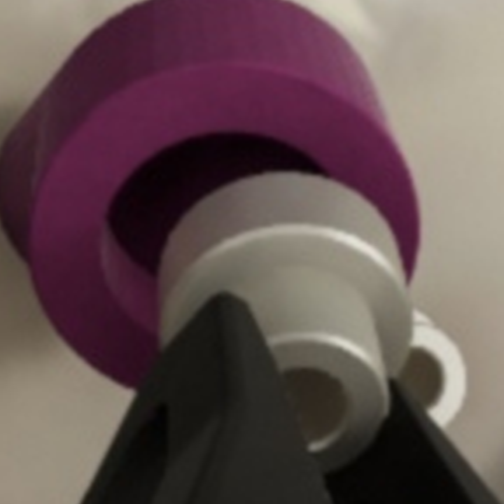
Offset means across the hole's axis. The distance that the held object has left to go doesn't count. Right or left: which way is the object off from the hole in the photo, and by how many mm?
Right, 5.8 mm

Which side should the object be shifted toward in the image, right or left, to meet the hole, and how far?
Left, 5.8 mm

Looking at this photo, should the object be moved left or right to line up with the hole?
It should be moved left.

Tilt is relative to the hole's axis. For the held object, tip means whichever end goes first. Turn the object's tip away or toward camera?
away

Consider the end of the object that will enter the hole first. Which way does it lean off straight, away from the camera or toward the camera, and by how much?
Toward the camera, 3°
